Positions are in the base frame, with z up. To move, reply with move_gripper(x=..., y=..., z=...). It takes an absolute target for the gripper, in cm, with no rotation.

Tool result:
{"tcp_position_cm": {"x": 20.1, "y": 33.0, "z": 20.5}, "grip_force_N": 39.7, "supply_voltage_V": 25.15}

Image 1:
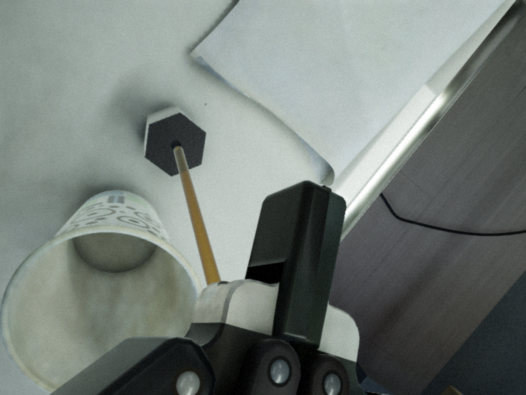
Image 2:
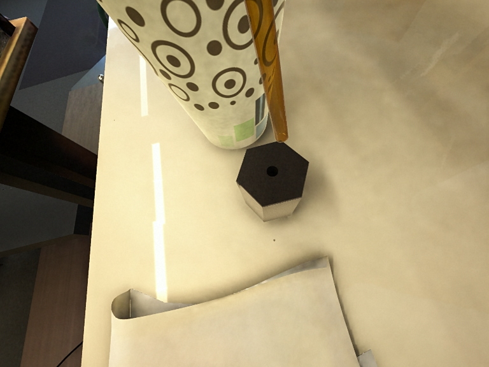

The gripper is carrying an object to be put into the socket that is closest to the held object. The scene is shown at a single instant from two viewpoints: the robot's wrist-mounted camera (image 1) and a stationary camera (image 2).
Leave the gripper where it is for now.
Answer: move_gripper(x=20.1, y=33.0, z=20.5)
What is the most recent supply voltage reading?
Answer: 25.15 V
